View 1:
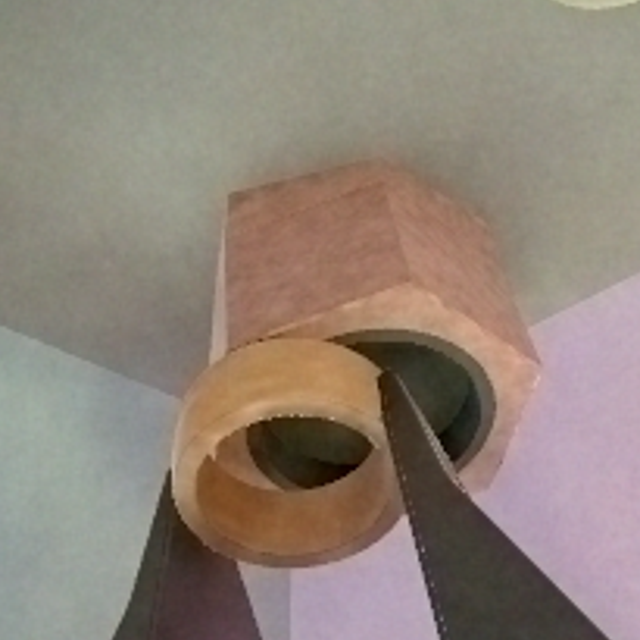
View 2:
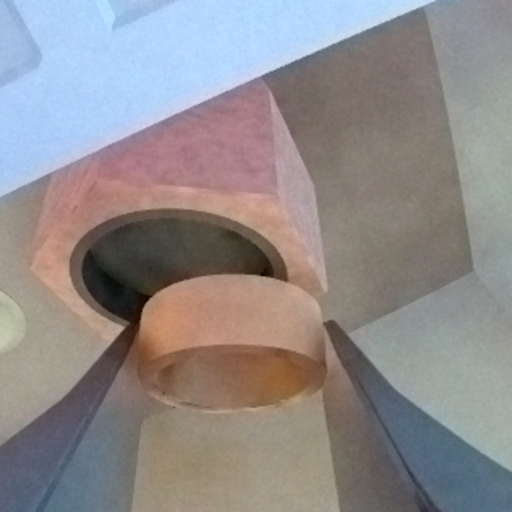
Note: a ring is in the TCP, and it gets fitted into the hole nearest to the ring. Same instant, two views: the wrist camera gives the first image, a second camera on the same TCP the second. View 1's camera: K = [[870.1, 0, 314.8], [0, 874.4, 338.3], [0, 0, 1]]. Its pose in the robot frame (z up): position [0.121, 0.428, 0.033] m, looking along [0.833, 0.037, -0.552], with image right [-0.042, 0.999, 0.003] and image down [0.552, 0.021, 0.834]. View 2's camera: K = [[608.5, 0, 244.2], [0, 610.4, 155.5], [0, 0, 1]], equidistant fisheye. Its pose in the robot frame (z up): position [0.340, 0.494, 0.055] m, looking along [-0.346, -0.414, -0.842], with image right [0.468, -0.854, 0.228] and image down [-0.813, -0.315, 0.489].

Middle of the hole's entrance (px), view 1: (371, 426)
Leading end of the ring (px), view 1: (291, 427)
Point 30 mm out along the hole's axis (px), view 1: (397, 559)
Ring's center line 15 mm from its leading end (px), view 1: (293, 487)
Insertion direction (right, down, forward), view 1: [-0.09, -0.64, 0.76]
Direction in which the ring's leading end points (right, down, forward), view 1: [-0.05, -0.59, 0.81]
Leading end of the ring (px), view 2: (231, 319)
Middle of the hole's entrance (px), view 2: (177, 282)
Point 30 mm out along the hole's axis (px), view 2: (170, 410)
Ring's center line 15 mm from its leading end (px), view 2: (232, 380)
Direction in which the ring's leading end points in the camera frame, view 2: [-0.02, -0.73, 0.68]
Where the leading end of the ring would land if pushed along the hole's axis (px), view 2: (231, 309)
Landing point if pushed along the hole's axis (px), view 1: (290, 416)
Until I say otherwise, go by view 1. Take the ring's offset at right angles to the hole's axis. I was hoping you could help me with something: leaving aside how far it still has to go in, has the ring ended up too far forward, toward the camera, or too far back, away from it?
forward
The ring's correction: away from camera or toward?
Away from the camera.
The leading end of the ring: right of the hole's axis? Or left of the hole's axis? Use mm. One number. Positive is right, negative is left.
-14.7
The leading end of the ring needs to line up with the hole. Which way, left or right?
Right
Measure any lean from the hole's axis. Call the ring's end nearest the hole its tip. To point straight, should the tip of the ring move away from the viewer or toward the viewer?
toward
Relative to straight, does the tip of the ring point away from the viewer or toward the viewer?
away
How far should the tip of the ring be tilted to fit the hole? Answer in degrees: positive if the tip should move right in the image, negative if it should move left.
-2°
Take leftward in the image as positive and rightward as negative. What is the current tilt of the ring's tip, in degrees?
-2°
